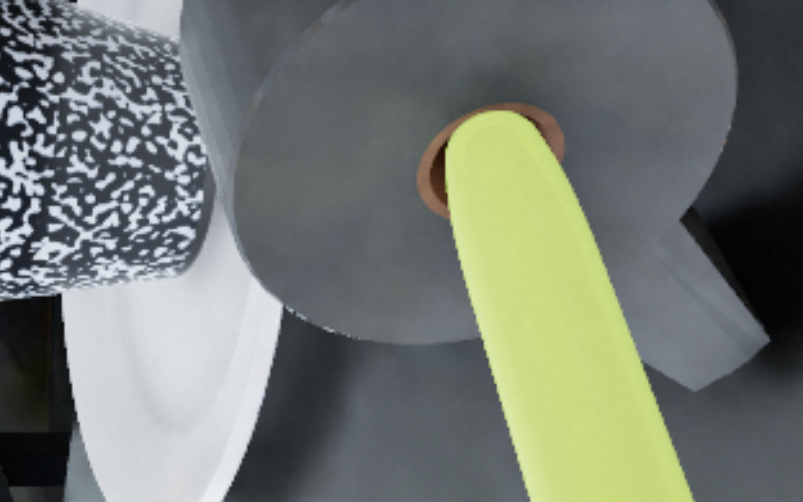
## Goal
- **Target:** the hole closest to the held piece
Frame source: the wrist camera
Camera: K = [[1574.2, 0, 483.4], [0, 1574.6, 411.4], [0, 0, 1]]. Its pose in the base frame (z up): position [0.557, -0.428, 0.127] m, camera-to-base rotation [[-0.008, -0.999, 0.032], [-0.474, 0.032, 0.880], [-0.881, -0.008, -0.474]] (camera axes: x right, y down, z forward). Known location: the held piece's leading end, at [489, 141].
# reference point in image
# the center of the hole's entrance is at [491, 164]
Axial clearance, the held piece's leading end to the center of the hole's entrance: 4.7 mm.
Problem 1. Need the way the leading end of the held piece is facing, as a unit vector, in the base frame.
[0.81, 0.59, -0.06]

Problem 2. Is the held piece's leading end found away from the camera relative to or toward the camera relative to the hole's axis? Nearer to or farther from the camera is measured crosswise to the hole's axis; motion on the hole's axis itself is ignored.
Toward

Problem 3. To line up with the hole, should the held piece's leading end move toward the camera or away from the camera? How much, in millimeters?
Away, 8.0 mm

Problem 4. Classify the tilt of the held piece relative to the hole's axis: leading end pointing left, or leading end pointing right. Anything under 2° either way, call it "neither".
Right

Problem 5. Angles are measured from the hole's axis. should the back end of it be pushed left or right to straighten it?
right

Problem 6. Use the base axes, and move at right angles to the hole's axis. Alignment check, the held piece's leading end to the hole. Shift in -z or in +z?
-z

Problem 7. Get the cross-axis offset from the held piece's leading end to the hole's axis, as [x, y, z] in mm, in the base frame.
[-4.1, 5.0, -4.6]
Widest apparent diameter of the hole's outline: 130 px
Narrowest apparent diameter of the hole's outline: 90 px
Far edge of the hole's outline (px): [510, 204]
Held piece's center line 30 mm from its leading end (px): [571, 385]
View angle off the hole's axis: 46°
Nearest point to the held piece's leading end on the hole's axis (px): [506, 196]
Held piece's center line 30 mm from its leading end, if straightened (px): [599, 373]
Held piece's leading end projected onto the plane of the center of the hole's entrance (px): [474, 109]
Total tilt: 5°
